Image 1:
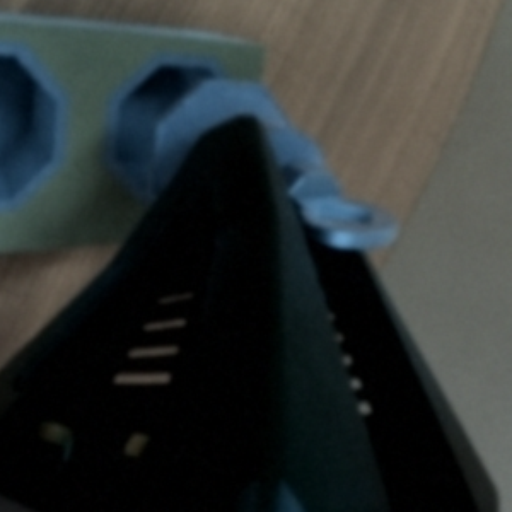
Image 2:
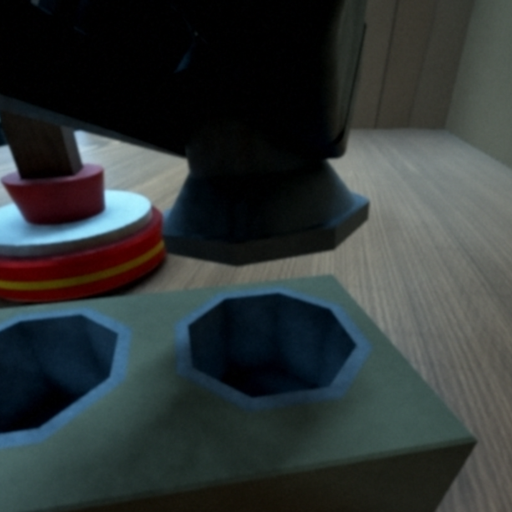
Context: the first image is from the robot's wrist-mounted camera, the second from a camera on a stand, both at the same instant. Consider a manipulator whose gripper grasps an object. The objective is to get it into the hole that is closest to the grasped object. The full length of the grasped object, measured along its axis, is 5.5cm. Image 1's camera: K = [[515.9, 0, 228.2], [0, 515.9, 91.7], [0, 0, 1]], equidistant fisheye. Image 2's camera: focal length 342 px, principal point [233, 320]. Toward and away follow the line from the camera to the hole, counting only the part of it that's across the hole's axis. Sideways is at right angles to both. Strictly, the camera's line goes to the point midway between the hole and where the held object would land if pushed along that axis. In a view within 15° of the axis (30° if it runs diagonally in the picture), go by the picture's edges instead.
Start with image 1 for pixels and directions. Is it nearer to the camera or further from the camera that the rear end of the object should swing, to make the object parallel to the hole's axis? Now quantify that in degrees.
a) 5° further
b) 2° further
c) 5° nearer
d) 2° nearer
a
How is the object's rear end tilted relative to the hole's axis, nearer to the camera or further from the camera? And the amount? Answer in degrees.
5° nearer
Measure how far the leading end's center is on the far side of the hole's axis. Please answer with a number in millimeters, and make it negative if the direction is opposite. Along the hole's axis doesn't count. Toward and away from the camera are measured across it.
-2.3
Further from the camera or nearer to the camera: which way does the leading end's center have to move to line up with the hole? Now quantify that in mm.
2.3 mm further
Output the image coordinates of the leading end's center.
[220, 156]
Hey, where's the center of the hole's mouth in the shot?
[177, 130]
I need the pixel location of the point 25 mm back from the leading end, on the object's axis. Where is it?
[277, 186]
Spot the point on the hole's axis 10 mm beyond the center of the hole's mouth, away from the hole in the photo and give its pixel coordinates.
[194, 140]
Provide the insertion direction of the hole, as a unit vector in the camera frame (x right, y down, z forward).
[-0.53, -0.20, 0.82]
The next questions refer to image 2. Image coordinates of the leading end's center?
[259, 225]
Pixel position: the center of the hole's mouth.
[267, 334]
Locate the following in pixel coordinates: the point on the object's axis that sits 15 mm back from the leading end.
[253, 140]
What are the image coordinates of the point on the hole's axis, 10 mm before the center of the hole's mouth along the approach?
[269, 299]
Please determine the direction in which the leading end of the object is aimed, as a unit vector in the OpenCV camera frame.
[0.12, 0.84, 0.53]
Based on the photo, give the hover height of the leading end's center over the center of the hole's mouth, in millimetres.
26.8
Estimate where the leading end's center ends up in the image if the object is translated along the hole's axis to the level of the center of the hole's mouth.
[258, 333]
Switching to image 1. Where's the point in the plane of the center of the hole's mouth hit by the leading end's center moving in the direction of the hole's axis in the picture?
[171, 127]
